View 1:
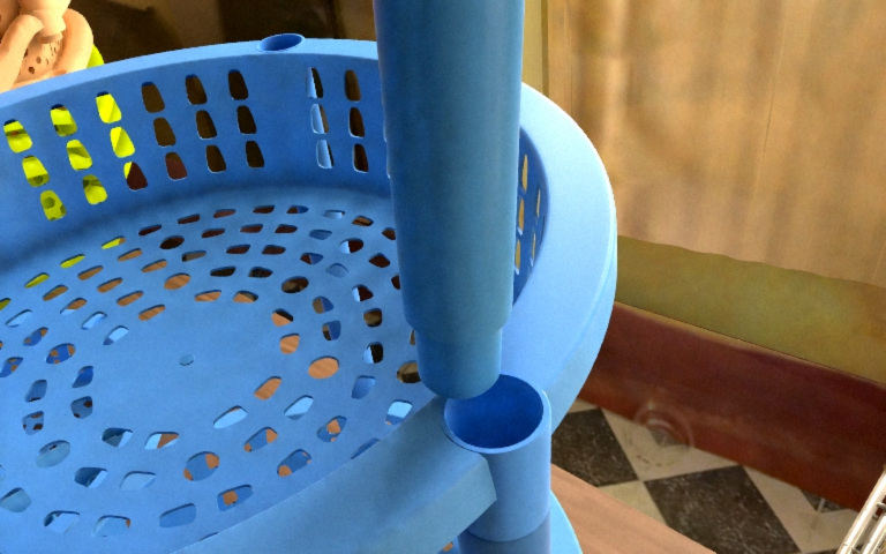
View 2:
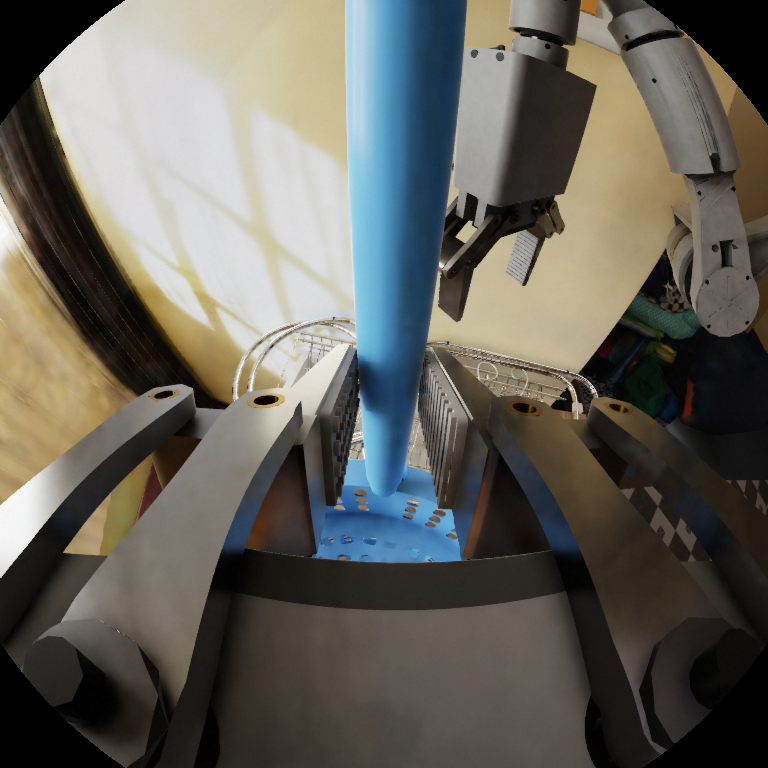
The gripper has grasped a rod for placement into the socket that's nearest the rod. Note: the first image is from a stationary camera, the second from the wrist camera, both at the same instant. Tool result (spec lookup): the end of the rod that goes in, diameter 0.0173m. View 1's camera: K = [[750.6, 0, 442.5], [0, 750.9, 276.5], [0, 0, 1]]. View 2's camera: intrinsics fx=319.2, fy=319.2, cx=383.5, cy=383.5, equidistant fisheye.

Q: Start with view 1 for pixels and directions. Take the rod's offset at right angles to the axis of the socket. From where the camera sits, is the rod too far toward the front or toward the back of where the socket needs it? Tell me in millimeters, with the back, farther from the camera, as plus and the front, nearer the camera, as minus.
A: +9 mm

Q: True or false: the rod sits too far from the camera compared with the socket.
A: True

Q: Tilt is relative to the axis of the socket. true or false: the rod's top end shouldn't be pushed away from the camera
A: false

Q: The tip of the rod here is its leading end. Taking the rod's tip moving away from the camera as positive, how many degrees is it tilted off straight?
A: 4°

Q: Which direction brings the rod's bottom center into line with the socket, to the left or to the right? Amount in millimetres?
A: right, 6 mm
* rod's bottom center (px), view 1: [459, 368]
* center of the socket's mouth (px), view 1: [493, 409]
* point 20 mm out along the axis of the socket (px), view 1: [487, 335]
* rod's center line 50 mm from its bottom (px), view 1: [453, 164]
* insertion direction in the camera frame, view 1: [0.10, 0.79, 0.61]
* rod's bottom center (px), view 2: [384, 484]
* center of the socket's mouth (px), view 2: [391, 471]
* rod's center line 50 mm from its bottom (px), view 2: [385, 448]
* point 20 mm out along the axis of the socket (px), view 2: [392, 460]
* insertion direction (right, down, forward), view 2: [0.00, 0.55, 0.83]
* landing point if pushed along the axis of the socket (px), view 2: [384, 485]
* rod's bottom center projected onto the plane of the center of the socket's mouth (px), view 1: [460, 379]

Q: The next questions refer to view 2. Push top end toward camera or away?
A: toward

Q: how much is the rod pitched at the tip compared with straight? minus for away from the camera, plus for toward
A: +5°
